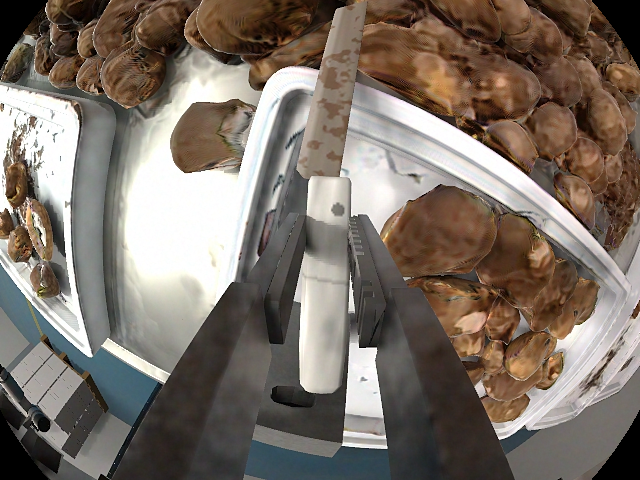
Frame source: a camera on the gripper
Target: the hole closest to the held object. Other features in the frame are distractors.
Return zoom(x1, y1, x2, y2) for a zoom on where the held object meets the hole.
zoom(210, 240, 450, 480)
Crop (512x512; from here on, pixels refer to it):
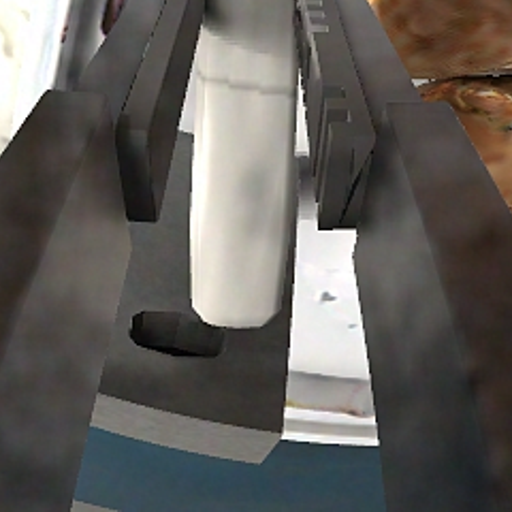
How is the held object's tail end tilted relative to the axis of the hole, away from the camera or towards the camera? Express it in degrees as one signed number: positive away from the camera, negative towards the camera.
14
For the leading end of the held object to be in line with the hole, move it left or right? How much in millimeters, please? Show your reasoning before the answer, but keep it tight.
Leading end at (235, 322), hole at (178, 334)
Gap along the axis ≈ 8.6 mm
Pushed straight in, it lands at (228, 341)
Its miss has a component of 49.3 px right
Scale that way ≈ 4.27 px/mm
Offset = 49.3 / 4.27 = 11.5 mm
Answer: left, 11.5 mm
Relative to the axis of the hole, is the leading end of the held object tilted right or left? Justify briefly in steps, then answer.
Leading end at (235, 322)
50 mm back along its center line: (247, 119)
If it were straight, that would be at (293, 159)
The difference has a component of 54.7 px left
At about 5.59 px/mm, that's 54.7 / 5.59 = 9.8 mm
Its tail end leans asin(9.8 / 50) = 11° that way, so its leading end points right
Answer: right
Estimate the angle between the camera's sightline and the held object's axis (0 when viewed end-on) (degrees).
49°
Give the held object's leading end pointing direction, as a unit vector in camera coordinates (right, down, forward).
[-0.05, 0.99, 0.10]
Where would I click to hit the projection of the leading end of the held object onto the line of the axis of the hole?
(183, 315)
